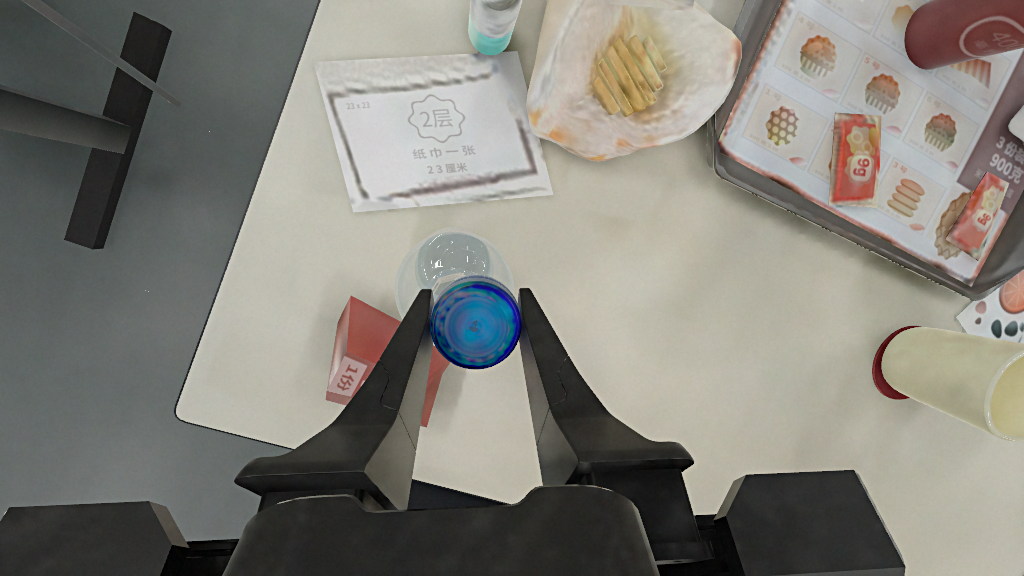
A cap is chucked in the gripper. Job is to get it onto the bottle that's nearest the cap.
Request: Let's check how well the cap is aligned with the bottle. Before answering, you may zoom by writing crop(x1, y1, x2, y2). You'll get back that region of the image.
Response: crop(390, 220, 540, 370)
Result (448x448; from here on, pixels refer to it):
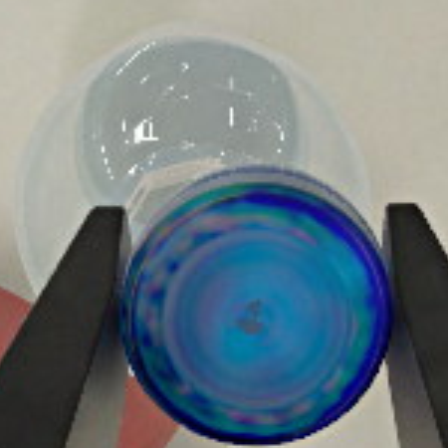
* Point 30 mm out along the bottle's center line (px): (201, 299)
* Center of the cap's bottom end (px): (258, 288)
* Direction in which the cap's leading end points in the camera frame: [-0.08, -0.17, 0.98]
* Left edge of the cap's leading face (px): (129, 290)
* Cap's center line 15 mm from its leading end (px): (257, 319)
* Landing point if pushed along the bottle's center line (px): (244, 232)
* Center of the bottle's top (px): (199, 252)

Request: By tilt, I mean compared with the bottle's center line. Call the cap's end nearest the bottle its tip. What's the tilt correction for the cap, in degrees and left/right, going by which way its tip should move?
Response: 4° left
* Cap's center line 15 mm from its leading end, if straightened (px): (265, 319)

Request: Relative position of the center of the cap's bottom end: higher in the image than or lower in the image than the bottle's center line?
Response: Higher
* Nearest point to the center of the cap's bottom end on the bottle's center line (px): (202, 313)
